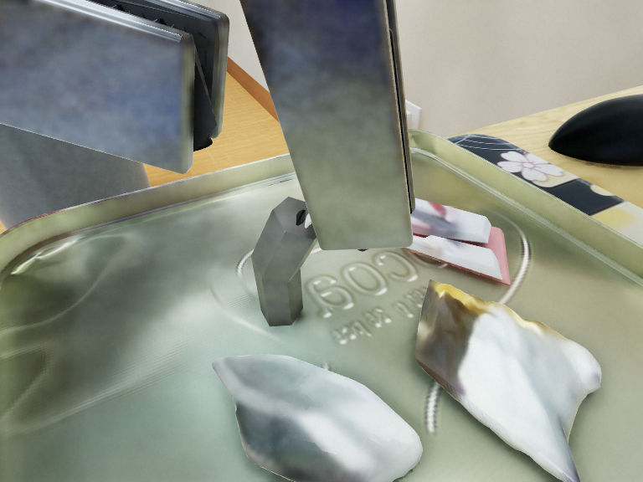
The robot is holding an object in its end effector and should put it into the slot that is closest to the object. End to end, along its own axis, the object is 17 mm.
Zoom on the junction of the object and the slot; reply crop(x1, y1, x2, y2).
crop(260, 170, 360, 270)
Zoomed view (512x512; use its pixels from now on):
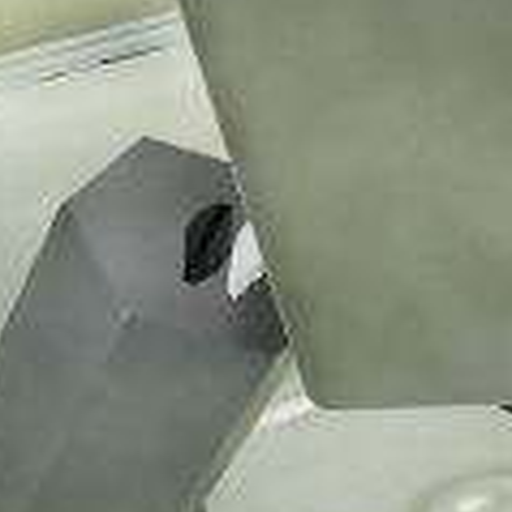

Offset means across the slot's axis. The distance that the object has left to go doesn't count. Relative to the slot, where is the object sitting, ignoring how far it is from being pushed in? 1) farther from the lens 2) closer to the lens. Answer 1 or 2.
2

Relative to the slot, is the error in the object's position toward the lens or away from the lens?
Toward the lens

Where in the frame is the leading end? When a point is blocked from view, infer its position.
(239,263)

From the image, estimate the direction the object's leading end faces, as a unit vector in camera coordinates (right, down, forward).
[-0.51, 0.47, 0.72]

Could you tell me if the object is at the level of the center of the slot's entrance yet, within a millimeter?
yes

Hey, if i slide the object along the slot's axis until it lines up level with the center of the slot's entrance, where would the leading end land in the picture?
(235,270)
